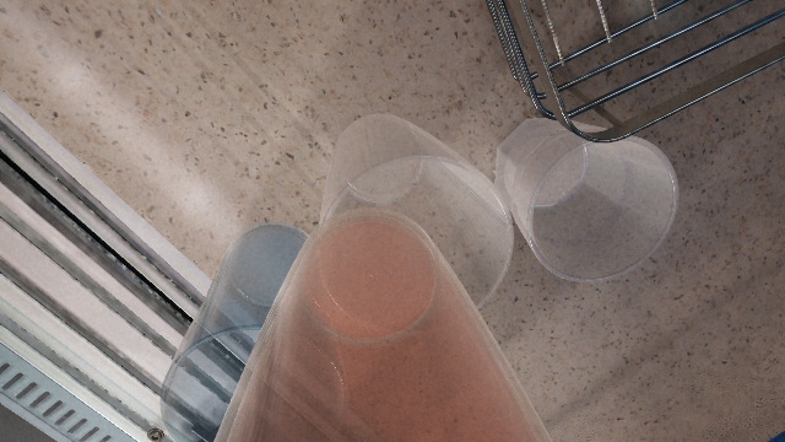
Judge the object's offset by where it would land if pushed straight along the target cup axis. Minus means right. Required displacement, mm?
-22.0 mm
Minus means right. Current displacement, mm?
22.0 mm
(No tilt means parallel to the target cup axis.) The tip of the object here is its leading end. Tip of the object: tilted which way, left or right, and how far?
4° to the right
